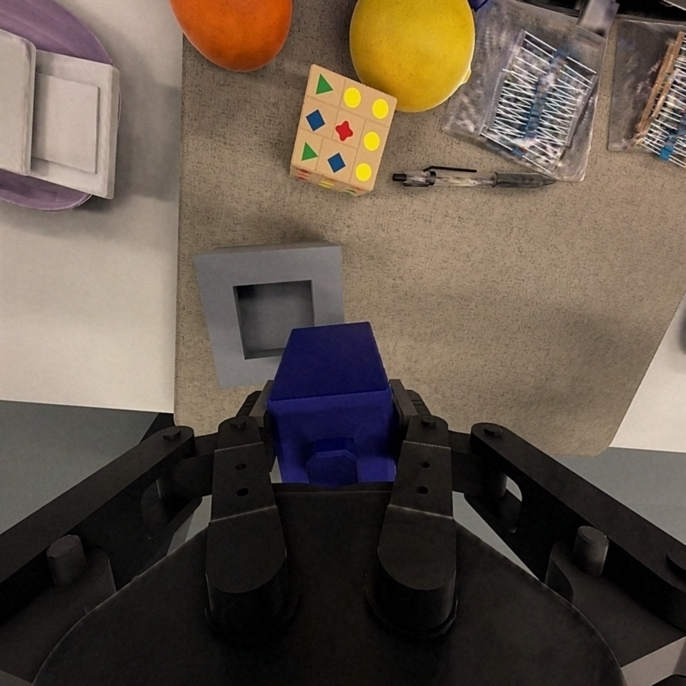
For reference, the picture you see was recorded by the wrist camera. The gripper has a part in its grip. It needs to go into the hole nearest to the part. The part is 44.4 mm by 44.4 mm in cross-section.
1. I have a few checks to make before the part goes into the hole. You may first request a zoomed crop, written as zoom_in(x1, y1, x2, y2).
zoom_in(190, 240, 490, 540)
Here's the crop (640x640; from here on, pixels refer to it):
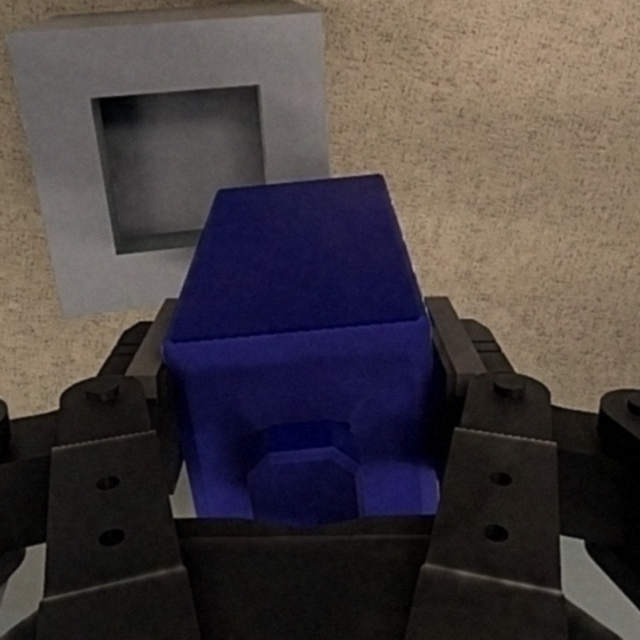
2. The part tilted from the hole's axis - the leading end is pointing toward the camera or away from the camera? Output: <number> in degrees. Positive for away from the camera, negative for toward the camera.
-1
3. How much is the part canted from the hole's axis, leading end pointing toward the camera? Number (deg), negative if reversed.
1
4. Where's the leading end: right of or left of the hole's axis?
Right
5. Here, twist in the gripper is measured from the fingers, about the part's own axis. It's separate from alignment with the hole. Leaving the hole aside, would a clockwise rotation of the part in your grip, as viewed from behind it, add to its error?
No
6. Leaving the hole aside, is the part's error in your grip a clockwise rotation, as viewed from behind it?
No
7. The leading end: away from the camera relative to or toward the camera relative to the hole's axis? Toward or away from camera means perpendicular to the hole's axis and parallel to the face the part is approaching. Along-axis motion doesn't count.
Away
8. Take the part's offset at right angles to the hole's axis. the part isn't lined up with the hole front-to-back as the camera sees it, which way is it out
back, away from the camera
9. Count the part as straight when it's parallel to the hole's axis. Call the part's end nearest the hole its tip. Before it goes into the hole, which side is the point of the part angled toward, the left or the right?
It's angled toward the right.
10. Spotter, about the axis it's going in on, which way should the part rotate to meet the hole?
Clockwise
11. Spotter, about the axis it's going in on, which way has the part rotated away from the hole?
Counterclockwise
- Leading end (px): (308, 256)
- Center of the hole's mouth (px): (186, 171)
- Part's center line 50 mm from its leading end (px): (308, 355)
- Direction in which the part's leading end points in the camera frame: [-0.02, -0.36, 0.93]
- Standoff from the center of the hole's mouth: 34.7 mm
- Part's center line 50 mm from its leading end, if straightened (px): (342, 347)
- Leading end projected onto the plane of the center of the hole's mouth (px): (293, 215)
